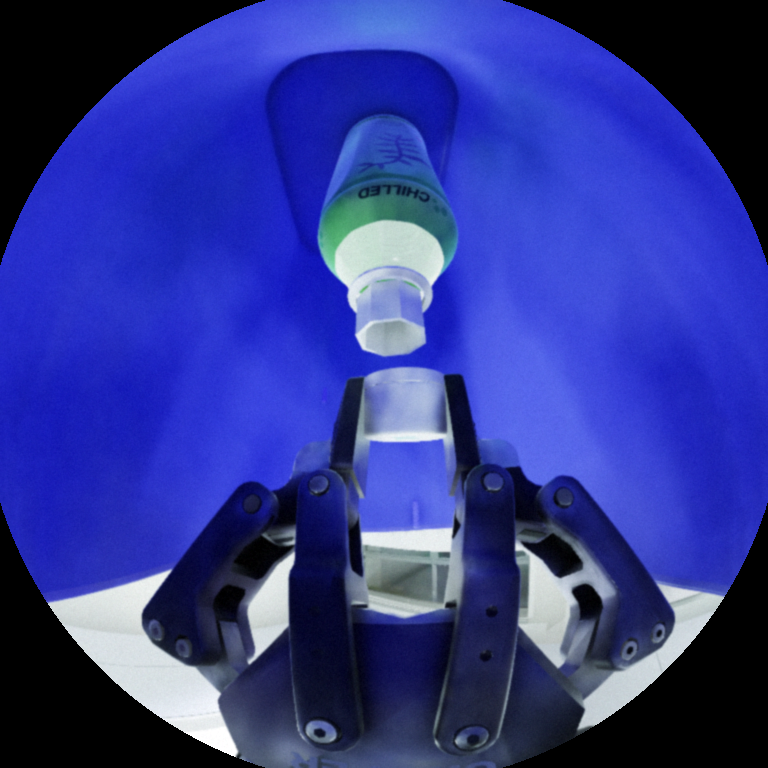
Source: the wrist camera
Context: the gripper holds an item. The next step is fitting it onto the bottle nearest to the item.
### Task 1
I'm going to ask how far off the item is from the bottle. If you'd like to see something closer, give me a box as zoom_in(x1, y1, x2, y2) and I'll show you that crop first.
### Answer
zoom_in(260, 270, 480, 490)
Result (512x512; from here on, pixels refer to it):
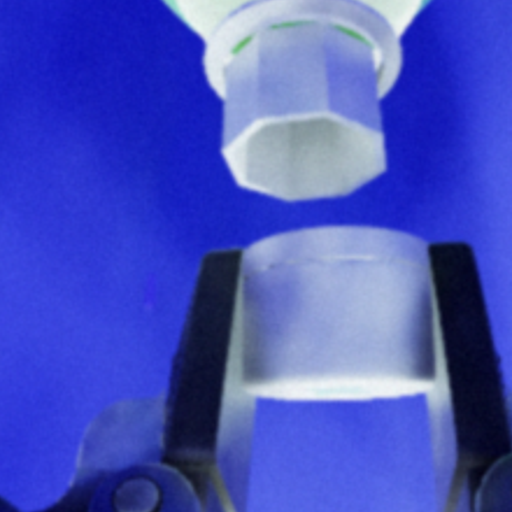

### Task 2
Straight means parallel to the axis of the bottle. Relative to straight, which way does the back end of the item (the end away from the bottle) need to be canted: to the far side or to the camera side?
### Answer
Camera side

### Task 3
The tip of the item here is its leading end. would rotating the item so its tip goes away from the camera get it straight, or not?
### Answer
yes

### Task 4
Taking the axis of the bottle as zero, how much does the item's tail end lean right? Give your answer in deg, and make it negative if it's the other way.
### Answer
-1

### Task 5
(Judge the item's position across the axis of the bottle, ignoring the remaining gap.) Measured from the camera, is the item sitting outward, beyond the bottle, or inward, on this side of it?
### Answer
Outward

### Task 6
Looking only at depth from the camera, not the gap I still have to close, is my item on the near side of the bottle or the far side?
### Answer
It's on the far side.
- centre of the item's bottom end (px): [337, 257]
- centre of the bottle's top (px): [306, 160]
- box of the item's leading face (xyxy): [241, 222, 432, 283]
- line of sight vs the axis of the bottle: 57°
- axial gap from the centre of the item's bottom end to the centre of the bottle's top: 10.9 mm
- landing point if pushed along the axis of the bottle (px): [334, 195]
